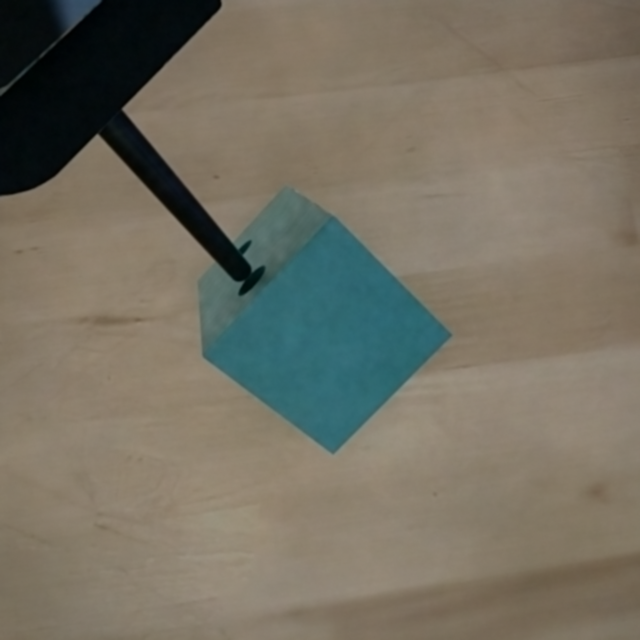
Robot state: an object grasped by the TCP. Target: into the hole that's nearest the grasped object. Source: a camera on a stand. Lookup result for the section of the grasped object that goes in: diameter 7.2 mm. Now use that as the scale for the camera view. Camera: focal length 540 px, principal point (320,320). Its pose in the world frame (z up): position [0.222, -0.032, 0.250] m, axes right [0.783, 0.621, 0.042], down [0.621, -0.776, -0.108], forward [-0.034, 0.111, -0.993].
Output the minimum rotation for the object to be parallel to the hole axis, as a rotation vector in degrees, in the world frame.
[2, -21, 5]
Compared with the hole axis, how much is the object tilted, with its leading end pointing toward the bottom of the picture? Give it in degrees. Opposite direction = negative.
7
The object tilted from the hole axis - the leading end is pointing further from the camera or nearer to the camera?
further
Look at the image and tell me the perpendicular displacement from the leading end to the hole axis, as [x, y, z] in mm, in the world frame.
[-0.2, 0.3, -0.3]
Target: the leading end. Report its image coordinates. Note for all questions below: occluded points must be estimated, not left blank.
(244,275)
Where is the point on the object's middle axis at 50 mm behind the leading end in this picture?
(116,129)
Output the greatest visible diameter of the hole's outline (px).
40 px
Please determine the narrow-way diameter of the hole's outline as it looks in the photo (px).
11 px
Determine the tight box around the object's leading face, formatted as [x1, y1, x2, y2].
[234, 266, 254, 284]
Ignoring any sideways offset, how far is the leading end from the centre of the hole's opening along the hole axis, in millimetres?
2.6 mm
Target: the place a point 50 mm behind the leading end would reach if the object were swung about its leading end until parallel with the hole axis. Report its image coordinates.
(90,143)
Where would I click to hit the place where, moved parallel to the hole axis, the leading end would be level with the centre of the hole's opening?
(251,281)
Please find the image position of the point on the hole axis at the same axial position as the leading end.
(244,274)
